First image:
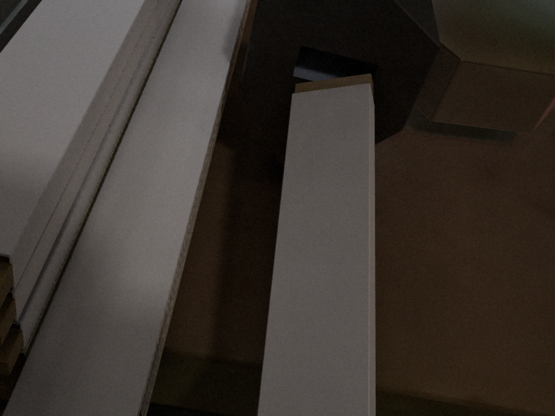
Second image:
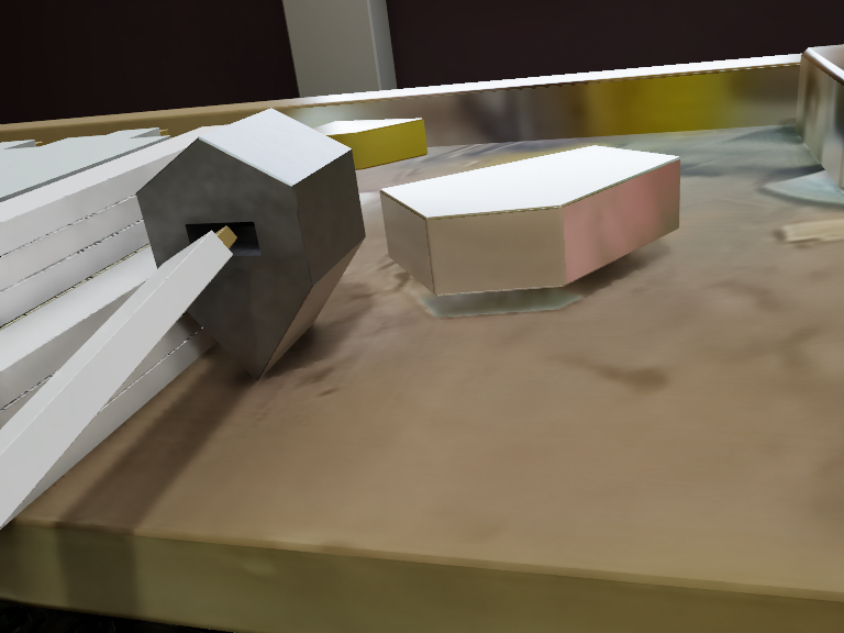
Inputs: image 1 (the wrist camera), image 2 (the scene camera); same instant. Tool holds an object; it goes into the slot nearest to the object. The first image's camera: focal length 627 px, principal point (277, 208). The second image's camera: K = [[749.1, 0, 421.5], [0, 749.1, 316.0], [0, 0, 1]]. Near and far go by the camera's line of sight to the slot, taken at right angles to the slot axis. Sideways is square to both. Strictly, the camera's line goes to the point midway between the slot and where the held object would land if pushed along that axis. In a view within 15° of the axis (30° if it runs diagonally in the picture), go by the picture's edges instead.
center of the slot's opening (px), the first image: (335, 70)
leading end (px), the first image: (334, 84)
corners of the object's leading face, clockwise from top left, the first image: (295, 83), (371, 72), (373, 85), (298, 95)
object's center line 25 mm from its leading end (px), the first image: (330, 146)
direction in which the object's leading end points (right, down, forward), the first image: [0.09, -0.80, 0.59]
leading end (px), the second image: (208, 247)
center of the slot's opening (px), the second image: (222, 239)
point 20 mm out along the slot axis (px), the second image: (187, 262)
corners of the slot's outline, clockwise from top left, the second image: (184, 224), (253, 221), (261, 255), (193, 256)
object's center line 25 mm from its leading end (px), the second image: (166, 292)
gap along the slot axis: 8 mm
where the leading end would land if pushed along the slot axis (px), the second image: (221, 238)
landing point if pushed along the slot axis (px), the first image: (334, 69)
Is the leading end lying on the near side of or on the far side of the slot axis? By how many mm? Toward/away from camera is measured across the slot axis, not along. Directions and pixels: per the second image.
0 mm
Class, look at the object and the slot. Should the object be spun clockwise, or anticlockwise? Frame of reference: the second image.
clockwise
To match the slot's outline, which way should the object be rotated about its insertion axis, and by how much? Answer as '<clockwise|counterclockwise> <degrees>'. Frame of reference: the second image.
clockwise 27
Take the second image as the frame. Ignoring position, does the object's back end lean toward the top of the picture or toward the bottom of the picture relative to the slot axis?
down
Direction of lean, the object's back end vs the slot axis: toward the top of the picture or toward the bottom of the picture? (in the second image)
down
